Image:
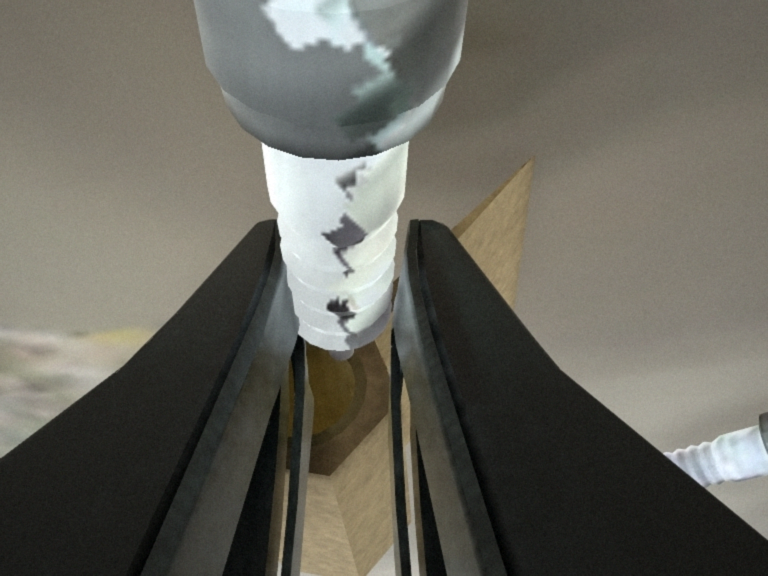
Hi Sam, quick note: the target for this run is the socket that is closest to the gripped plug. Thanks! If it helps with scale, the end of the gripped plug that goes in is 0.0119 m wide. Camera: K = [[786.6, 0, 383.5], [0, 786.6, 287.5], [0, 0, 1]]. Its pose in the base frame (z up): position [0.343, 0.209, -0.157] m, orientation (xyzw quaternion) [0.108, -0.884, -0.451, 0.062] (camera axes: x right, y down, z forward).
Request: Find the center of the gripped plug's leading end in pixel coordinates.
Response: (341, 349)
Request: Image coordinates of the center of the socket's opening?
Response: (300, 386)
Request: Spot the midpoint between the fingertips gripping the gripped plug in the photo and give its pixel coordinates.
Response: (344, 269)
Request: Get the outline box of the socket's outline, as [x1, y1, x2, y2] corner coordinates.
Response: [247, 340, 354, 436]
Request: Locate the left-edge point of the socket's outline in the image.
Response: (246, 400)
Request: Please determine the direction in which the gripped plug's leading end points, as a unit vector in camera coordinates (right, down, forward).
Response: [-0.03, 0.57, 0.82]
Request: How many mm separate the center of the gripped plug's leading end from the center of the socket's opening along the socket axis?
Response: 10.9 mm
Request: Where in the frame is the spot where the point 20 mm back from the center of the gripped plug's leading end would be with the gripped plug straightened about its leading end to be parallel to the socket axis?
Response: (320, 240)
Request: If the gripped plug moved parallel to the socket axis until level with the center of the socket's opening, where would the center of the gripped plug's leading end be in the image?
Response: (349, 393)
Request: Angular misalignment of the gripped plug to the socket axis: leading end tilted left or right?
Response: left
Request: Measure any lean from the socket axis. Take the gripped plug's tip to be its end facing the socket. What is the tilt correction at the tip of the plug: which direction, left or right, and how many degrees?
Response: Right, 5°
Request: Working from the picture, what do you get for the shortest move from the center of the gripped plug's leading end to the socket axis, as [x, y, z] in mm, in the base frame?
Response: [6.1, 1.9, -1.3]
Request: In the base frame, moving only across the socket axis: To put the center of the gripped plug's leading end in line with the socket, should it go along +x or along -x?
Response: +x
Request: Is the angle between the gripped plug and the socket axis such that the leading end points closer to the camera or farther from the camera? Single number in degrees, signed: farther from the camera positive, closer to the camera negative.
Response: 2
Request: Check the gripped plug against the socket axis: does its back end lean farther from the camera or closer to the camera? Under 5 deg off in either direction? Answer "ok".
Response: ok
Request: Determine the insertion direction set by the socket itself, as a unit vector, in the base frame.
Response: [-0.30, 0.95, 0.00]
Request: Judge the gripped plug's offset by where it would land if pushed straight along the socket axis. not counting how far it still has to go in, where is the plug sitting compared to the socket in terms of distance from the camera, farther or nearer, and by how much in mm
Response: nearer, 2.8 mm
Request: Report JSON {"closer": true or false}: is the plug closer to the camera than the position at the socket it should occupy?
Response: {"closer": true}
